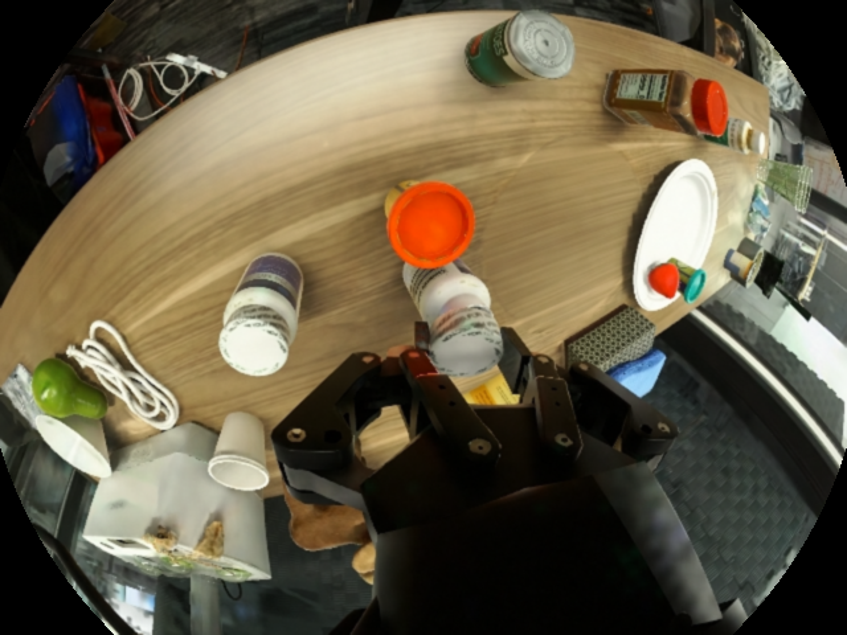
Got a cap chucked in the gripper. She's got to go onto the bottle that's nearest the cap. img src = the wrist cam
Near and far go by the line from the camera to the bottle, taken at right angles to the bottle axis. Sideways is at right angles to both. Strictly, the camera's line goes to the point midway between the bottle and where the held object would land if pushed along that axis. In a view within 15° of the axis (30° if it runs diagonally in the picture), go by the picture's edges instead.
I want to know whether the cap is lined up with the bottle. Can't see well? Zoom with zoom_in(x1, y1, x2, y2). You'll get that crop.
zoom_in(390, 230, 530, 370)
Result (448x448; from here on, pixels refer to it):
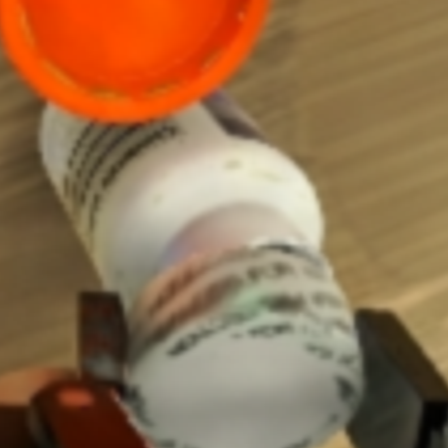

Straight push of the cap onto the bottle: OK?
Not yet. Swing the cap's back end 17° to the right, pivoting on its leading end. Move the cap 4.6 mm to the right and 6.2 mm further from the camera. Then slide it straight on.
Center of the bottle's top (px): [257, 311]
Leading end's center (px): [236, 327]
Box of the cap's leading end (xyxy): [124, 242, 347, 399]
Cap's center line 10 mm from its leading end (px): [242, 369]
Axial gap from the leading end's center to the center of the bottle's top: 7.0 mm
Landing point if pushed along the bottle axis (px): [222, 304]
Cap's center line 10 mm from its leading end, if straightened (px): [259, 362]
